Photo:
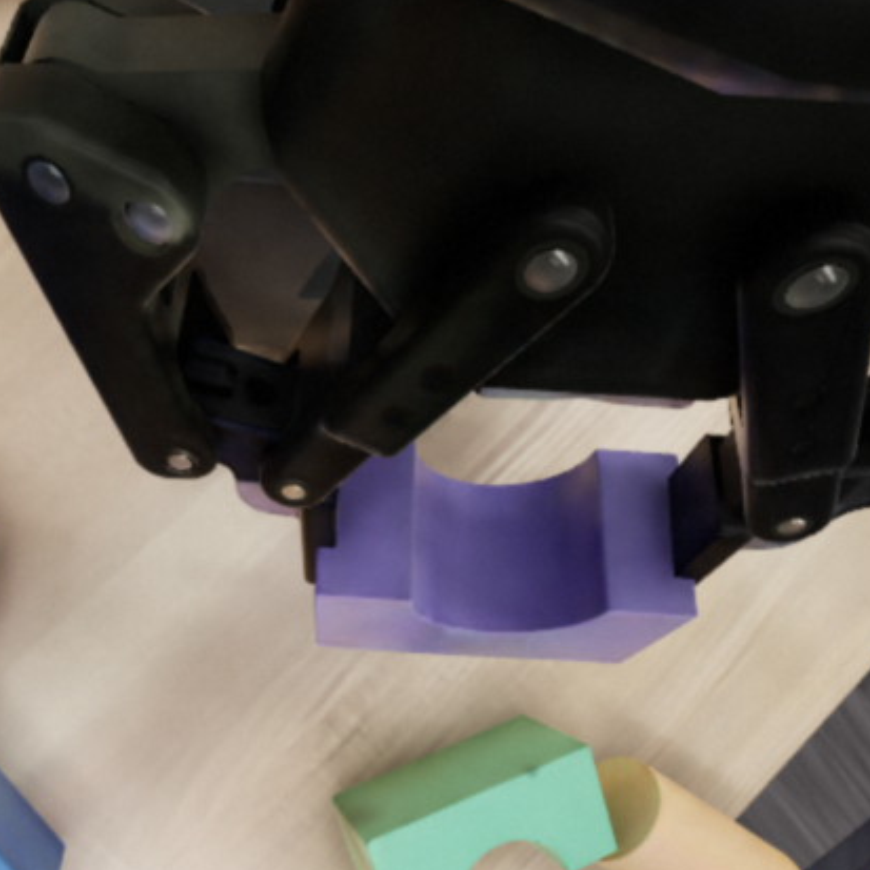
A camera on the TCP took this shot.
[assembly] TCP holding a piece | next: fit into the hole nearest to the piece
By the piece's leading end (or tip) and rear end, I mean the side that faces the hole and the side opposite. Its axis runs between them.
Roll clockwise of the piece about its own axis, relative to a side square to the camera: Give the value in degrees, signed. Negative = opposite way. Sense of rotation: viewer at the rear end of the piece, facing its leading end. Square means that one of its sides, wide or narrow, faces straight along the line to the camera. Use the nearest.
12
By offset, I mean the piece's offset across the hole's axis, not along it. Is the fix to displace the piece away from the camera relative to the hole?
No
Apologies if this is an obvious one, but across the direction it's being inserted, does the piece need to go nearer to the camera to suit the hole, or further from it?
nearer
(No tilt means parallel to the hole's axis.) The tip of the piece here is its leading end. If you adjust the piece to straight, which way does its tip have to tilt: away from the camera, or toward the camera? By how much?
Toward the camera, 26 degrees
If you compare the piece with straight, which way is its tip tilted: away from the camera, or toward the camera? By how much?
Away from the camera, 26 degrees
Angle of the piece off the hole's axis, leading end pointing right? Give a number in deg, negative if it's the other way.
0
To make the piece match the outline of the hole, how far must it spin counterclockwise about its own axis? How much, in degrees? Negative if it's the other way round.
-15
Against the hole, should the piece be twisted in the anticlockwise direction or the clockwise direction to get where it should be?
clockwise
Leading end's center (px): (480,486)
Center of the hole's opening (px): (481,277)
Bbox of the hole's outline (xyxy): [295, 228, 692, 311]
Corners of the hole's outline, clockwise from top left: (342,228), (692,254), (577,311), (295,298)
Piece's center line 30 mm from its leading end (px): (481,604)
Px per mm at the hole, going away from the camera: 1.5
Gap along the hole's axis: 46.2 mm
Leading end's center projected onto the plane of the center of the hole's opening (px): (480,283)
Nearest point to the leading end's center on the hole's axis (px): (482,485)
